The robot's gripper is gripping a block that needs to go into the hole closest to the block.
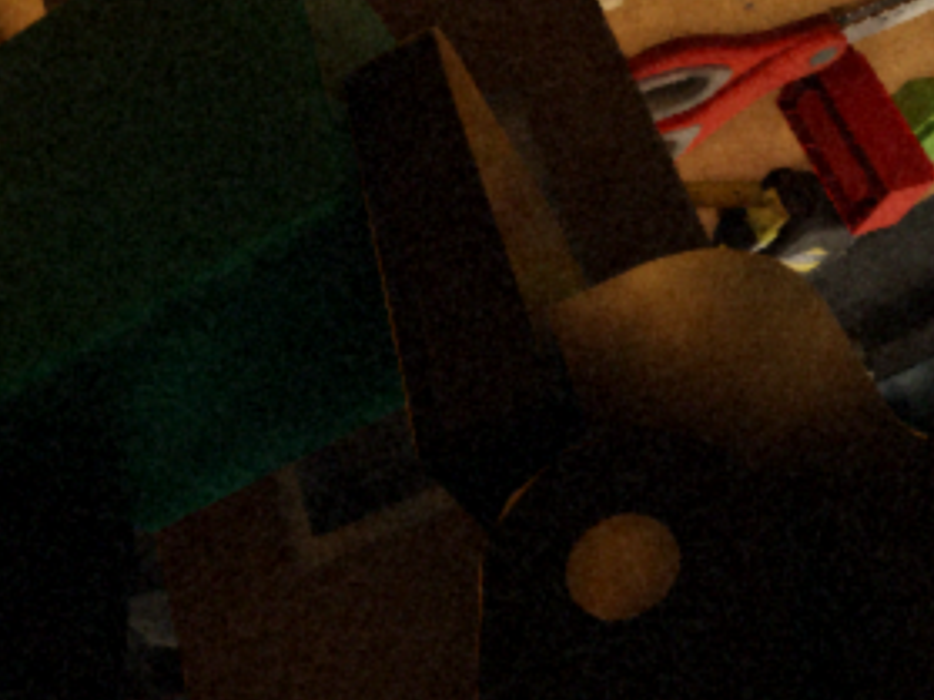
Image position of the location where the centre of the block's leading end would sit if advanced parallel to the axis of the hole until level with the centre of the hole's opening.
[382, 357]
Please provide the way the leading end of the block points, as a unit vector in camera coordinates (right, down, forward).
[0.49, 0.45, 0.75]
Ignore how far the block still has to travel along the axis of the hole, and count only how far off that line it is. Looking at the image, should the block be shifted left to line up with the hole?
No
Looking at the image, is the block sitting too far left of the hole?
Yes
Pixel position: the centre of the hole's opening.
[409, 321]
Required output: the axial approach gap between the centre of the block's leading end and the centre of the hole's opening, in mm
25.7 mm
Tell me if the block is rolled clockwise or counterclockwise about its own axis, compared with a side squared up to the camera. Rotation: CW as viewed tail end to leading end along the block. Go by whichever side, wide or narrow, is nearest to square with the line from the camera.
Clockwise
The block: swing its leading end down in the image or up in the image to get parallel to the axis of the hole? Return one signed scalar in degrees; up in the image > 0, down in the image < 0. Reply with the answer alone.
9.8
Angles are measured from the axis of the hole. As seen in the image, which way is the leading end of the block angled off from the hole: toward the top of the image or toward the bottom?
bottom
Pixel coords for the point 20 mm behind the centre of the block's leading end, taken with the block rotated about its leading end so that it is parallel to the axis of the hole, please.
[174, 195]
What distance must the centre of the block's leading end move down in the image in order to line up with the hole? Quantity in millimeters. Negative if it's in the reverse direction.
-3.6
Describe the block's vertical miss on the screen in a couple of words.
Too far down
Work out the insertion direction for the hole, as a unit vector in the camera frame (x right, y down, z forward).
[0.36, 0.32, 0.88]
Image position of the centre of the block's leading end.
[286, 283]
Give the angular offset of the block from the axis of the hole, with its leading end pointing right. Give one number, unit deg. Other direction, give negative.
8.9
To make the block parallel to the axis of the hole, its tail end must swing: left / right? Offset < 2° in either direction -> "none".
Right
